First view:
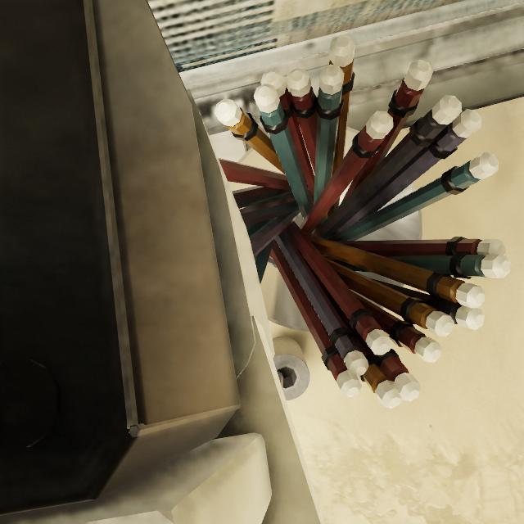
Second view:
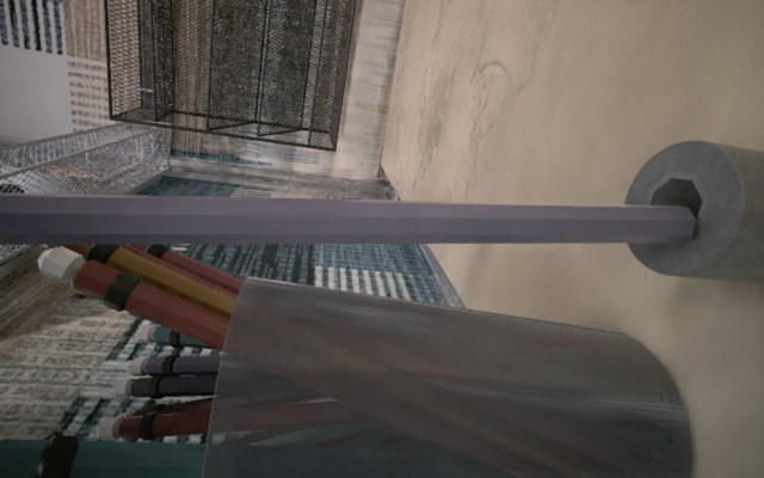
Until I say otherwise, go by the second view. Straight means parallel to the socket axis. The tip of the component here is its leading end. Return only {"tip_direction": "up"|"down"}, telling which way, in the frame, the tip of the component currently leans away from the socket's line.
{"tip_direction": "up"}
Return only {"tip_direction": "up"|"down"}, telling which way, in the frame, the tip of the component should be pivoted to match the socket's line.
{"tip_direction": "down"}
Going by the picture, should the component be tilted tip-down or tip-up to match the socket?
tip-down
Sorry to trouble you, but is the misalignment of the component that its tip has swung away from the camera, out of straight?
Yes
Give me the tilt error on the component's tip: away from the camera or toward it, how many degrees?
Away from the camera, 2°
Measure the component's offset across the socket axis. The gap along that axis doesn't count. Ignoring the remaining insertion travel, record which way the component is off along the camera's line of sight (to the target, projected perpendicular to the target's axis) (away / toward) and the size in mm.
Toward, 4.1 mm
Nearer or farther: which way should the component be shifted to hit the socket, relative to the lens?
Farther
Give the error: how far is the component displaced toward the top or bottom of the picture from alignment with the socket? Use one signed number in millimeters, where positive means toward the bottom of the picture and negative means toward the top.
+2.8 mm
